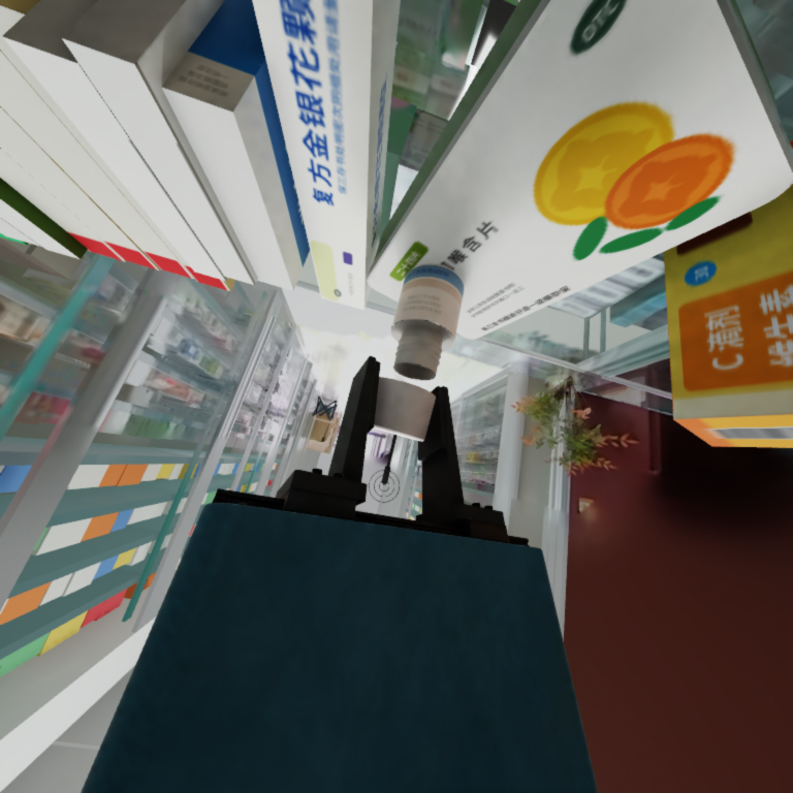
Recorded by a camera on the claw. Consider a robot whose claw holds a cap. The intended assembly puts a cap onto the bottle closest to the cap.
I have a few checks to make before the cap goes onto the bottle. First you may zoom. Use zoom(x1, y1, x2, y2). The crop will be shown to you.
zoom(350, 330, 460, 440)
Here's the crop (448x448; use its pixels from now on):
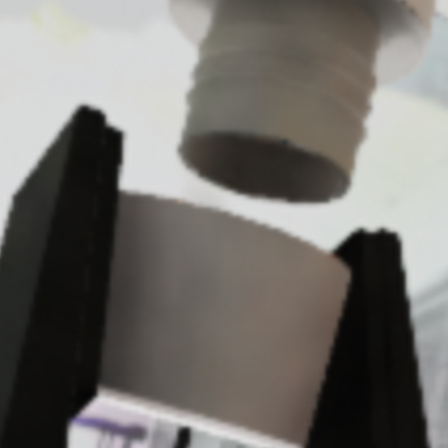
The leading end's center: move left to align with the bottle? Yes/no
No
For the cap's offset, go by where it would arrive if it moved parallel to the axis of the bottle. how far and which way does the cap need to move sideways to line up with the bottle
4.7 mm right
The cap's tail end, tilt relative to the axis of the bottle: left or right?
Left
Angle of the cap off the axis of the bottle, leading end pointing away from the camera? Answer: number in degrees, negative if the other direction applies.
-7
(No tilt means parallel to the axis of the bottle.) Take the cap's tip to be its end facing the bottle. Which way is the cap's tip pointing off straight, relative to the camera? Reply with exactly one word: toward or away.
toward
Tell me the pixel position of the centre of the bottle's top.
(263, 170)
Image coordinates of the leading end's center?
(215, 238)
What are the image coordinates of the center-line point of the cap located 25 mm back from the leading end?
(166, 405)
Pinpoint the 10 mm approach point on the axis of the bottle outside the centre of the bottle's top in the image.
(249, 233)
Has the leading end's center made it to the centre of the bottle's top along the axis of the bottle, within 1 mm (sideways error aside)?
No
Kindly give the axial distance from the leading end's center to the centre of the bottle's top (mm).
12.0 mm
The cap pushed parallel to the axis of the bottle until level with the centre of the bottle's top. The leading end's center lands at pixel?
(232, 162)
